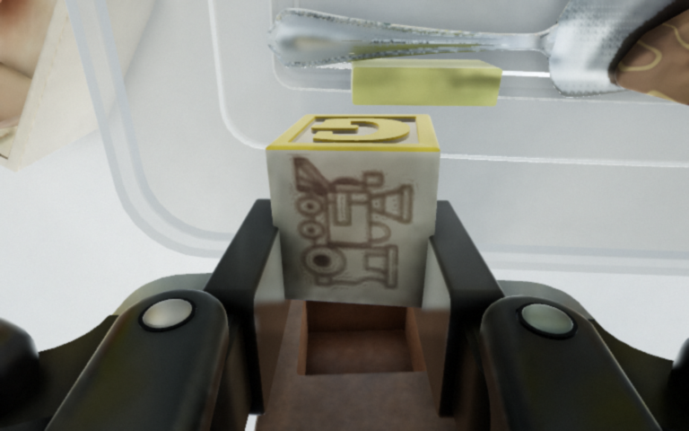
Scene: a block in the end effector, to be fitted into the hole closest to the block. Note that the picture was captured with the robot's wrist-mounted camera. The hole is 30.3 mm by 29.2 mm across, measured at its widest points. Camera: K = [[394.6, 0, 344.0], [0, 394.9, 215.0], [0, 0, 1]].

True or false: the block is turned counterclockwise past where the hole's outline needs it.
False
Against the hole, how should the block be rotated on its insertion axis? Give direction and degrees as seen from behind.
Anticlockwise 10°
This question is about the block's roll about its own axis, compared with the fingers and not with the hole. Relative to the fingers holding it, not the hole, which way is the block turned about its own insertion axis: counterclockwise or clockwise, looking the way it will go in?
Clockwise
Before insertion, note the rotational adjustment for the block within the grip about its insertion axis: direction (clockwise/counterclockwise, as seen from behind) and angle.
Counterclockwise, 7°
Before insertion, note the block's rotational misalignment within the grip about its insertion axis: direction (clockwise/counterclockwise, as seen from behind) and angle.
Clockwise, 7°
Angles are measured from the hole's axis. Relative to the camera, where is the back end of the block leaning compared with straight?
Away from the camera
